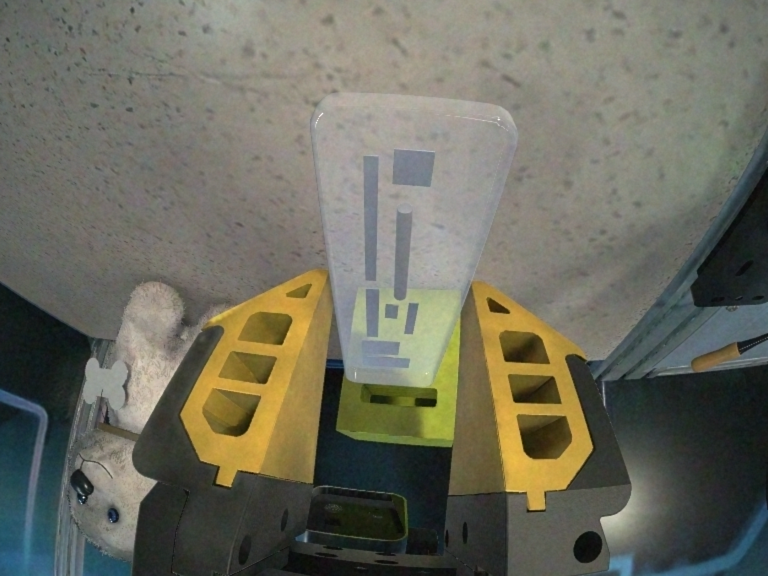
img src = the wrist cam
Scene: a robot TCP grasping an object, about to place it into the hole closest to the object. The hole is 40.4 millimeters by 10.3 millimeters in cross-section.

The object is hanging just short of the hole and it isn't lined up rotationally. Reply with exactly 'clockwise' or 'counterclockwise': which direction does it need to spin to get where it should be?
clockwise
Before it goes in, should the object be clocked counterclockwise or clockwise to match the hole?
clockwise
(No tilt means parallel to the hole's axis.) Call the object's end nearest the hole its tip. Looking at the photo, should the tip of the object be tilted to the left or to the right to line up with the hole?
To the right.
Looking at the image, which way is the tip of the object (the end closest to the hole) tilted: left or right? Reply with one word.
left
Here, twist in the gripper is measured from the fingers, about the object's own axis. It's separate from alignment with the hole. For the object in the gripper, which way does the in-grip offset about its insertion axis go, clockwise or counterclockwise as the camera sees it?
counterclockwise
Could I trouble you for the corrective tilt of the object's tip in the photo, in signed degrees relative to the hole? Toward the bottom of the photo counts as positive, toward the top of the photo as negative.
-6°
